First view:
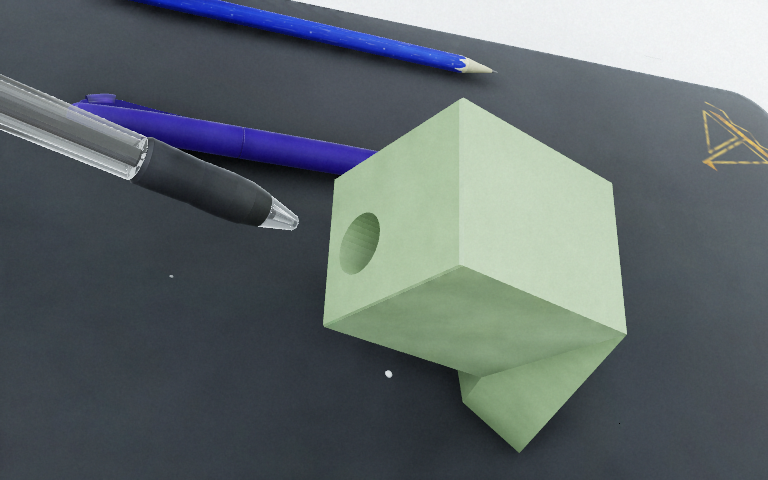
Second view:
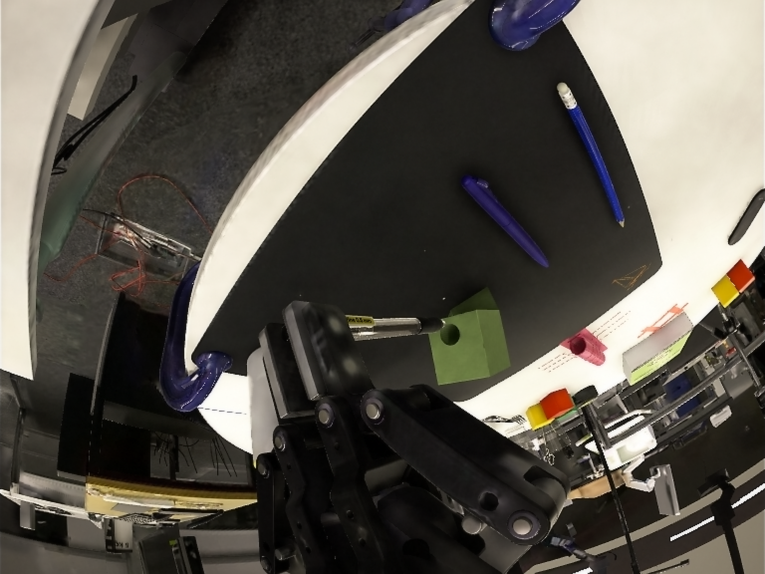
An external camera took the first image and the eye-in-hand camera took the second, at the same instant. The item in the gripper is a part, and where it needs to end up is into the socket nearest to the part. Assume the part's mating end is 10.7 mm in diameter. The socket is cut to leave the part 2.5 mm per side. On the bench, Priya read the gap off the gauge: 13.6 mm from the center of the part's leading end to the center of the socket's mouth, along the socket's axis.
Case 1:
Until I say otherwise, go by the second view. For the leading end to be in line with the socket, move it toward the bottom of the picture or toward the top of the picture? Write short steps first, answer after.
Leading end at (443, 323), socket at (450, 334)
Gap along the axis ≈ 13.6 mm
Pushed straight in, it lands at (451, 323)
Its miss has a component of 11.0 px toward the top of the picture
Scale that way ≈ 1.39 px/mm
Offset = 11.0 / 1.39 = 7.9 mm
=> Down
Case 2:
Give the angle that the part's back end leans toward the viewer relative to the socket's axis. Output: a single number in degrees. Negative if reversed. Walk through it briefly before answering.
Leading end at (443, 323)
50 mm back along its center line: (405, 326)
If it were straight, that would be at (404, 326)
The difference has a component of 0.9 px toward the viewer
At about 1.5 px/mm, that's 0.9 / 1.5 = 0.6 mm
Its back end leans asin(0.6 / 50) = 1° that way, so its leading end points away from the viewer
=> 1
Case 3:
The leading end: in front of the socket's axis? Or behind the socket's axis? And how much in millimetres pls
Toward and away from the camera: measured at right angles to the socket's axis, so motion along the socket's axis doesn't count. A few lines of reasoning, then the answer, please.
The second view: leading end at (443, 323), socket at (450, 334)
The first view: leading end at (294, 223), socket at (359, 243)
Let g be the gap along the axis, d the offset away from the second view's camera, and s the offset downward in the second view
s ≈ -7.9 mm
In the second view it looks 3.6 mm out along the axis: 0.43 g + 0.9 d + 0.03 s = 3.6
In the first view it looks 15.8 mm out along the axis: 0.85 g - 0.22 d - 0.48 s = 15.8
Solving: g = 13.6 mm, d = -2.2 mm
=> In front, 2.2 mm
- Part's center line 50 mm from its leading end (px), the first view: (91, 139)
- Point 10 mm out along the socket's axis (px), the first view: (324, 229)
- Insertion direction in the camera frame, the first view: [0.77, 0.32, 0.55]
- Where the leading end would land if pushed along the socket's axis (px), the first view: (340, 241)
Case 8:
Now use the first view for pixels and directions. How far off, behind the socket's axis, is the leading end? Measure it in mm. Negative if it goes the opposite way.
8.1
